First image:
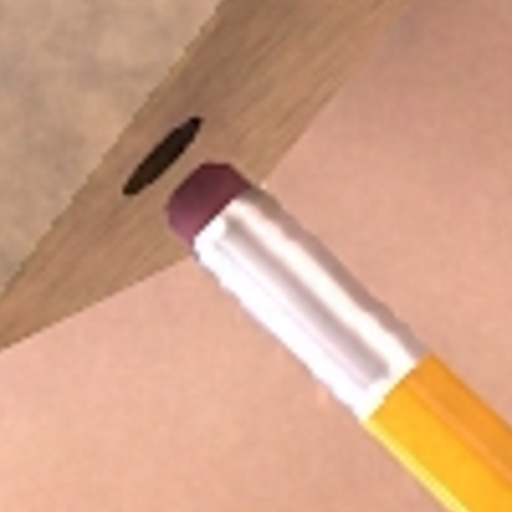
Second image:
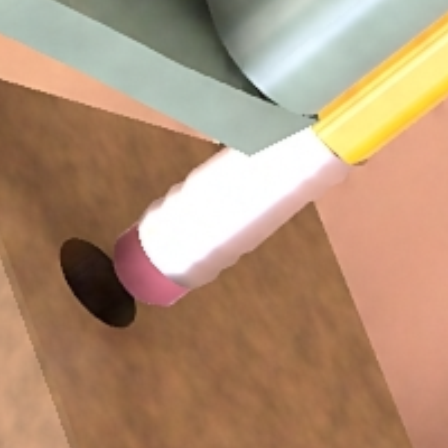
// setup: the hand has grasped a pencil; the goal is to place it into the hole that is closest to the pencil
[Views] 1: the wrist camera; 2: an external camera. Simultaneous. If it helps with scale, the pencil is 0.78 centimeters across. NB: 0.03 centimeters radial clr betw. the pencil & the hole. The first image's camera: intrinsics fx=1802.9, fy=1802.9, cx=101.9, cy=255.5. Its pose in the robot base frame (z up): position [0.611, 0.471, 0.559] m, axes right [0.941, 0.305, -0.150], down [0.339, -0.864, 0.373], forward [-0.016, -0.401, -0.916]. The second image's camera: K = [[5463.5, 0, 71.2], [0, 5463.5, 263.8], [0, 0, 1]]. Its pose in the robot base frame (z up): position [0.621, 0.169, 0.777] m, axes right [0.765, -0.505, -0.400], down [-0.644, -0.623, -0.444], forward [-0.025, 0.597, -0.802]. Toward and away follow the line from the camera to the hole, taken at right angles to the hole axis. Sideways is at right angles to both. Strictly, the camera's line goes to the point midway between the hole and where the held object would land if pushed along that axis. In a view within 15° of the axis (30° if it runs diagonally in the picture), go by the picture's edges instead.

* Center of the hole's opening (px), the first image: (163, 157)
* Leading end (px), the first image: (188, 184)
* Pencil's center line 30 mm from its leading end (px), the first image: (476, 464)
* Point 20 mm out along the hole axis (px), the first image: (351, 343)
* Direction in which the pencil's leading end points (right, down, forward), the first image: [-0.69, -0.69, 0.21]
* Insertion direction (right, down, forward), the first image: [-0.69, -0.70, 0.21]
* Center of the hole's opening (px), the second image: (97, 282)
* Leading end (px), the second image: (135, 277)
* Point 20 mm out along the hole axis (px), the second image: (277, 144)
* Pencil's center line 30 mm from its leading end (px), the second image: (409, 65)
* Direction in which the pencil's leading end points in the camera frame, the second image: [-0.69, 0.54, 0.48]
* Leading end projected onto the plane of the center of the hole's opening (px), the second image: (113, 295)
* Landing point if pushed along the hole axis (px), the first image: (165, 161)

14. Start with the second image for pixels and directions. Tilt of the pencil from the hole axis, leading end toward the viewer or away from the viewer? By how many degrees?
0 deg

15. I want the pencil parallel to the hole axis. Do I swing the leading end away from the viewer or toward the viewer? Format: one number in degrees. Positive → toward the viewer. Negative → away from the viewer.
0

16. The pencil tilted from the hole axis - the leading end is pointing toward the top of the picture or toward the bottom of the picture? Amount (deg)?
0 deg

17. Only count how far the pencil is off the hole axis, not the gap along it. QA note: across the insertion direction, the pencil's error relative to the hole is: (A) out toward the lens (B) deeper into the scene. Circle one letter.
B
